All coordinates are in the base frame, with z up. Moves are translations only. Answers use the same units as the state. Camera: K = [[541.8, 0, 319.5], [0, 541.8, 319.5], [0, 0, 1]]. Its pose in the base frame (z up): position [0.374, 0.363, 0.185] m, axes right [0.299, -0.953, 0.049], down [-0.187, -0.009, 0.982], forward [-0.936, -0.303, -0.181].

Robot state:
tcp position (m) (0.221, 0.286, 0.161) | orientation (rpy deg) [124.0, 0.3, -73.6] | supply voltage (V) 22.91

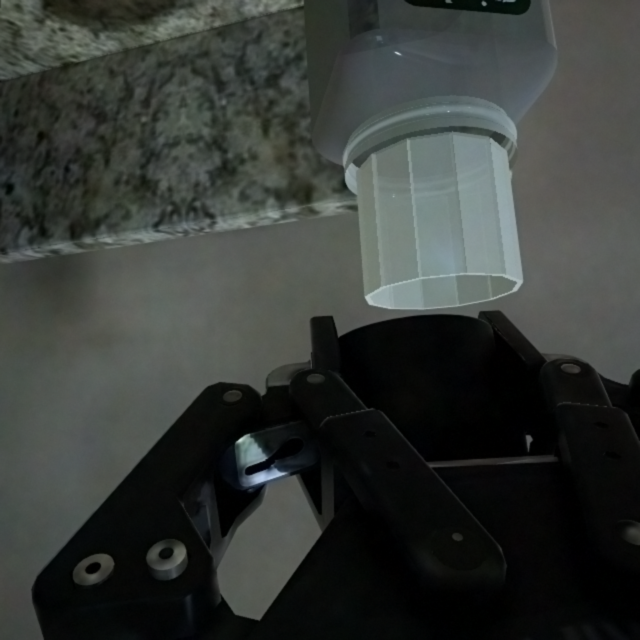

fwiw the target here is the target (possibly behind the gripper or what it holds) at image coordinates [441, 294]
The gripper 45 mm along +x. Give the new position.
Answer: (0.266, 0.286, 0.161)
